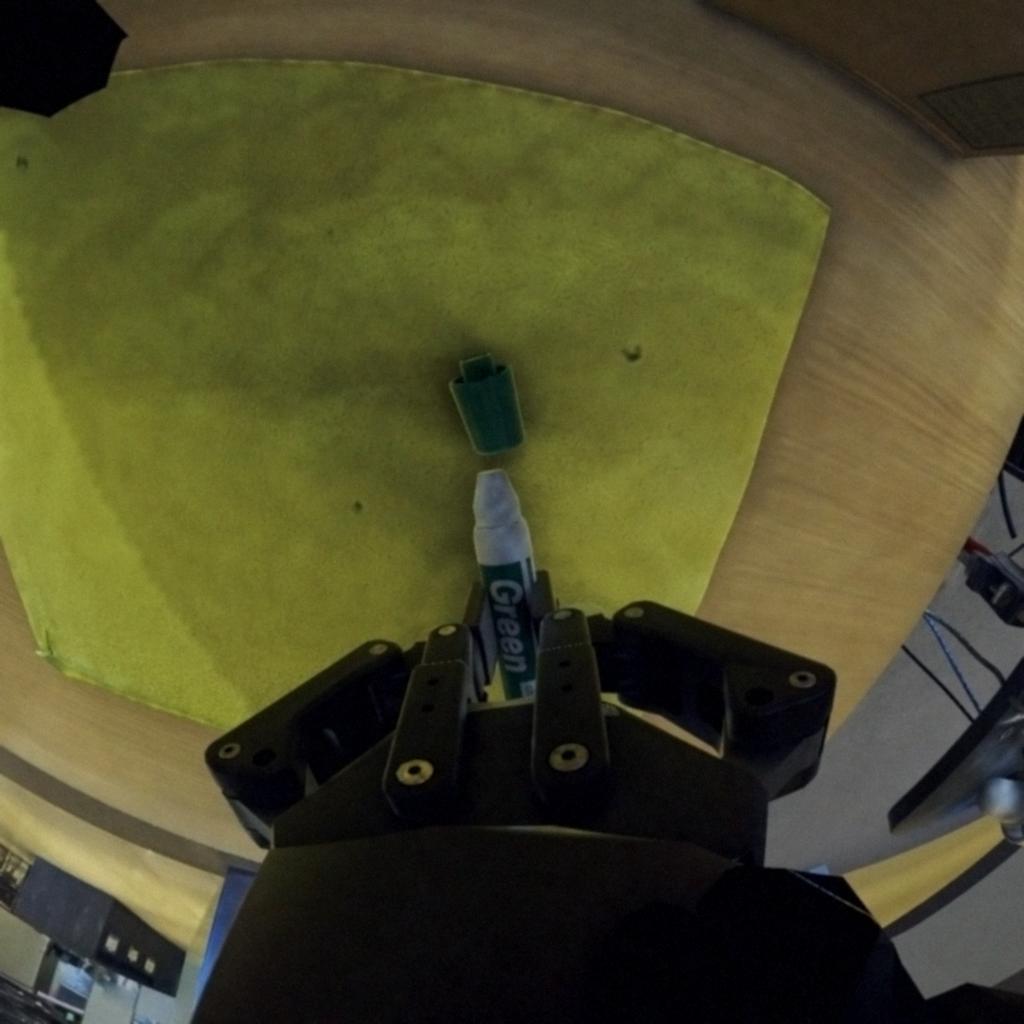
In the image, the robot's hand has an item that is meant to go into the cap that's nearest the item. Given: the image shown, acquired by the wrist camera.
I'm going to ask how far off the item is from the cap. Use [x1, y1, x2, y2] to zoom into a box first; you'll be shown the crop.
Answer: [410, 350, 670, 610]
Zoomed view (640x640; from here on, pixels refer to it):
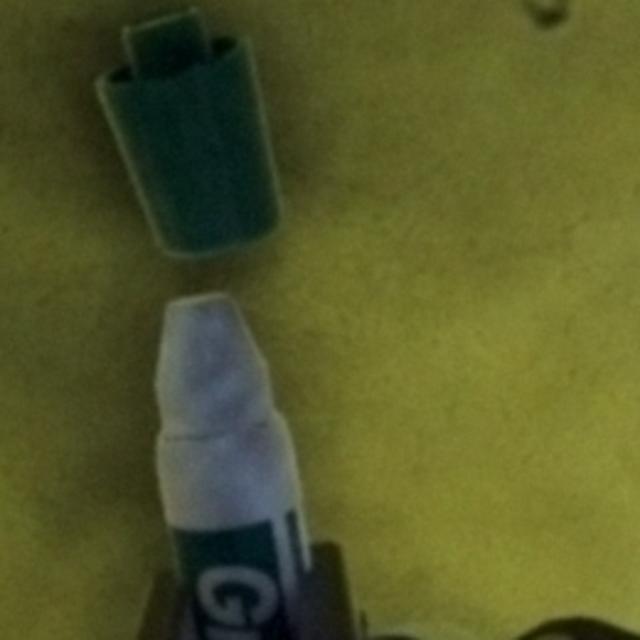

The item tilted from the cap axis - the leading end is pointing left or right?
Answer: right

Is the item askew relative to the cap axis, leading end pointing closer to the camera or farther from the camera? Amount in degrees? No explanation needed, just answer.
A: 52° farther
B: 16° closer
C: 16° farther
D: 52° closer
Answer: C

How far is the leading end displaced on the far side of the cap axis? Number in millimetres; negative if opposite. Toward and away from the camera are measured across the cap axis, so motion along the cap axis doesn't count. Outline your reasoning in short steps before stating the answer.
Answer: Leading end at (198,298), cap at (221,231)
Gap along the axis ≈ 7.2 mm
Pushed straight in, it lands at (182,247)
Its miss has a component of 4.1 px closer to the camera
Scale that way ≈ 2.61 px/mm
Offset = 4.1 / 2.61 = 1.6 mm
Answer: -1.6

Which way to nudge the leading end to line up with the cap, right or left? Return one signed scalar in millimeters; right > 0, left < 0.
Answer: 5.3

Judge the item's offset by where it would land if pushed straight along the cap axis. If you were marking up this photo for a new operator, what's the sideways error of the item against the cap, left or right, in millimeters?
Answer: Left, 5.3 mm
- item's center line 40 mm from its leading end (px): (249,594)
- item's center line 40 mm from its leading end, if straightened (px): (275,551)
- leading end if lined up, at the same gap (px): (236,282)
